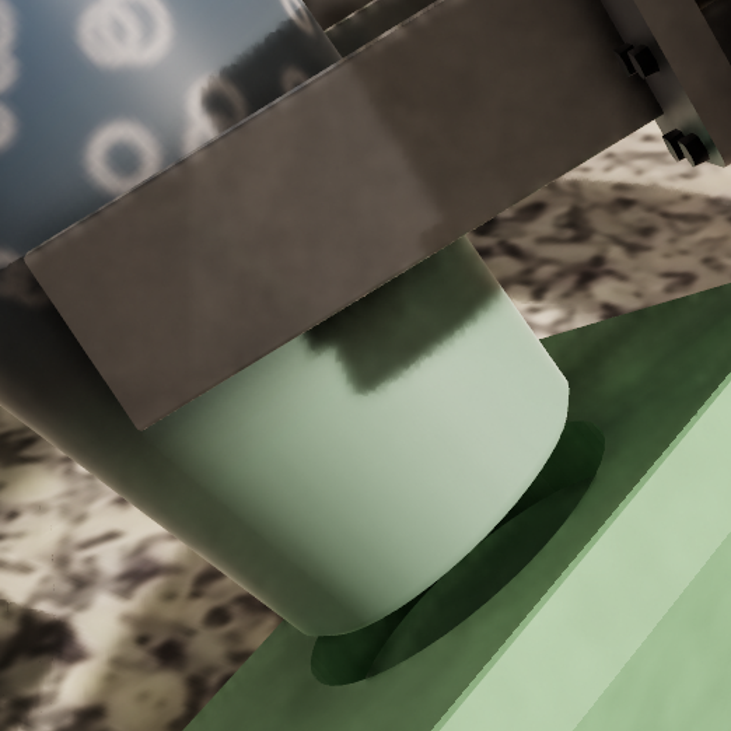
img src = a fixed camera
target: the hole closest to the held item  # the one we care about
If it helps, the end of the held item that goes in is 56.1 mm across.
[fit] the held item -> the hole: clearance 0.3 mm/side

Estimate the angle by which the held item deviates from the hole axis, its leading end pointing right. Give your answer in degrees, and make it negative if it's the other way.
3
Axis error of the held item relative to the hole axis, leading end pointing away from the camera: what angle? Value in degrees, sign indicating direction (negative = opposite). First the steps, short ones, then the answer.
If it were straight, the held item would be seen about 74° from end-on
It's seen about 74° from end-on
Its rear end leans 74 - 74 = 0°
Final answer: 0
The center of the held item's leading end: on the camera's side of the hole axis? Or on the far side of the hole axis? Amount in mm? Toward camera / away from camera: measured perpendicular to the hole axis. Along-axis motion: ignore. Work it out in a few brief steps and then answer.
Leading end at (439, 509), hole at (455, 548)
Gap along the axis ≈ 7.1 mm
Pushed straight in, it lands at (469, 543)
Its miss has a component of 5.5 px towards the camera
Scale that way ≈ 1.97 px/mm
Offset = 5.5 / 1.97 = 2.8 mm
Final answer: camera's side, 2.8 mm
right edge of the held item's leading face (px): (567, 386)
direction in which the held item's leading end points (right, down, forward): [0.65, 0.71, 0.28]
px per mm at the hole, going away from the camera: 2.0
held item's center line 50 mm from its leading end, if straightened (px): (216, 254)
